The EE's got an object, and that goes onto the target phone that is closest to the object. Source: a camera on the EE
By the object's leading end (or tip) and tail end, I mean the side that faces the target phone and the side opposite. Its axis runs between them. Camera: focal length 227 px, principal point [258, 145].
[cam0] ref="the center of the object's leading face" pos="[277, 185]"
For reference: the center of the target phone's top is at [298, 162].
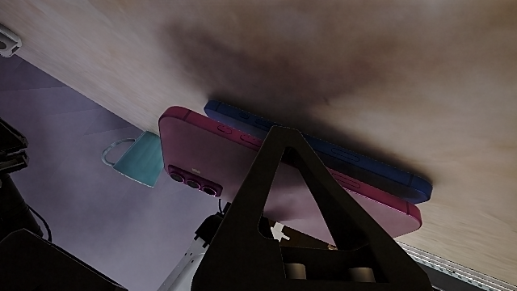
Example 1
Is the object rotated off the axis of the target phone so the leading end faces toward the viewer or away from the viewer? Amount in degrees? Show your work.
If it were straight, the object would be seen about 81° from end-on
It's seen about 59° from end-on
Its tail end leans 81 - 59 = 22° toward the viewer, so its leading end points away from the viewer
Answer: Away, 22°
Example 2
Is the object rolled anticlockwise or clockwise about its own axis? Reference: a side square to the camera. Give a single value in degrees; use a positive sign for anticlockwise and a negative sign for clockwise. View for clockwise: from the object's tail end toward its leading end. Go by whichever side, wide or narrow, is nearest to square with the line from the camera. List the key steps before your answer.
Across its leading end, its midline runs from [167, 139] to [384, 229]
Square to the camera, that would run from [171, 153] to [399, 221]
So it's rolled about 11° clockwise
Answer: -11
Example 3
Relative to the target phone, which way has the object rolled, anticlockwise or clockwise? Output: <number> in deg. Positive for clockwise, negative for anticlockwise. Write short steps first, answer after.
Across its leading end, its midline runs from [167, 139] to [384, 229]
Matched to the target phone, that would run from [173, 158] to [404, 217]
So it's rolled about 16° clockwise
Answer: 16
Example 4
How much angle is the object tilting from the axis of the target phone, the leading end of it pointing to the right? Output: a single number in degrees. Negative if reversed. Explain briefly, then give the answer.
Leading end at [277, 185]
10 mm back along its center line: [273, 199]
If it were straight, that would be at [270, 199]
The difference has a component of 2.4 px to the right
At about 1.67 px/mm, that's 2.4 / 1.67 = 1.4 mm
Its tail end leans asin(1.4 / 10) = 8° that way, so its leading end points to the left
Answer: -8
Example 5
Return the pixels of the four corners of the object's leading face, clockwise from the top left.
[164, 97], [432, 210], [351, 242], [170, 167]
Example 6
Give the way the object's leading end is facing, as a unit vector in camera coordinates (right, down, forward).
[0.29, -0.73, 0.62]
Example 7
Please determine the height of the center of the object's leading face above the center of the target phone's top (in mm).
24.7 mm
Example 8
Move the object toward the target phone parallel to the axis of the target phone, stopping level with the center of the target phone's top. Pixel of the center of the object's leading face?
[293, 151]
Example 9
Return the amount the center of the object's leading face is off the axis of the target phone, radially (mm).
19.1 mm
